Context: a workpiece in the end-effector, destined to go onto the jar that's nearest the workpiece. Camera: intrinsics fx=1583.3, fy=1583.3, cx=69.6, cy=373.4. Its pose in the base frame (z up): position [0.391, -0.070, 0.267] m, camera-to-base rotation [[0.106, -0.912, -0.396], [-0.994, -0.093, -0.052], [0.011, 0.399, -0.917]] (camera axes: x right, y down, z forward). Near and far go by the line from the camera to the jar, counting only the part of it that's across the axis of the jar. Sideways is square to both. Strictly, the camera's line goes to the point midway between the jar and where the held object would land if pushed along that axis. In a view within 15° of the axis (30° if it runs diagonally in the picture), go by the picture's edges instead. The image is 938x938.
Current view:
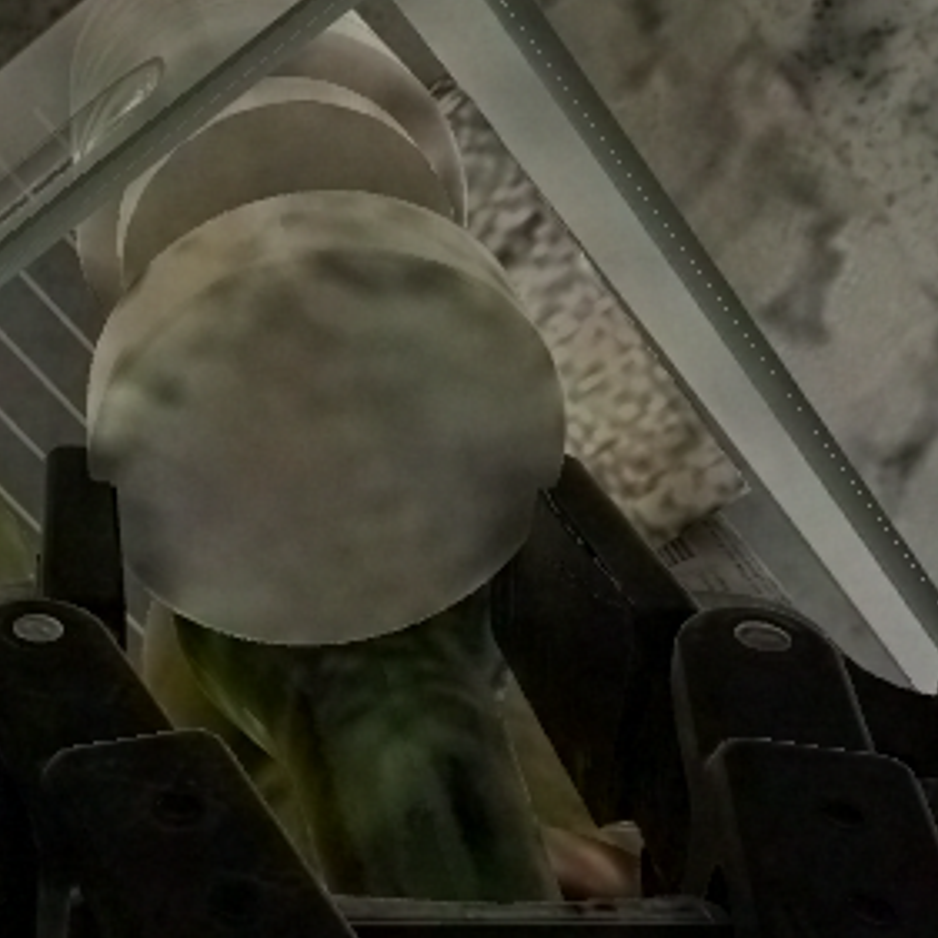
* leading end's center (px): [309, 392]
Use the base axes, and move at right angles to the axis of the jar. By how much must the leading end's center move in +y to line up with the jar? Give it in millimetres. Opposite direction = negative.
-1.4
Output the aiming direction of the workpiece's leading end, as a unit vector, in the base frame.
[0.11, 0.01, -0.99]
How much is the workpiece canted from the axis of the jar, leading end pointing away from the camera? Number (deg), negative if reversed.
-6
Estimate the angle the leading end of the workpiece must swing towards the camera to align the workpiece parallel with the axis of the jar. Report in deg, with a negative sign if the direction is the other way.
-6
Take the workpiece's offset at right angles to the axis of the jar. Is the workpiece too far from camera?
Yes
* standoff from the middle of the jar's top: 28.9 mm
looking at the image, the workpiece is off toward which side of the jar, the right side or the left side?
the left side
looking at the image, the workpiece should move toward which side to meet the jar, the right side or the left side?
the right side
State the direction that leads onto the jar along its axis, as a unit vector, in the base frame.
[0.00, 0.00, -1.00]
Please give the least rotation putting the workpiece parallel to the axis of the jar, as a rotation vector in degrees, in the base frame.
[0, 6, 0]
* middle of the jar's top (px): [290, 267]
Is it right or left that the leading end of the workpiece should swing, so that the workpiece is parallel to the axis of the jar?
left
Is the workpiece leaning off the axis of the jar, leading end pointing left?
no
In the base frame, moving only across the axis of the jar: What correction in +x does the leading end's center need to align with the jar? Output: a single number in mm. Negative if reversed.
3.8
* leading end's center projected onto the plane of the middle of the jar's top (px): [274, 295]
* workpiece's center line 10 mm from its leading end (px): [323, 443]
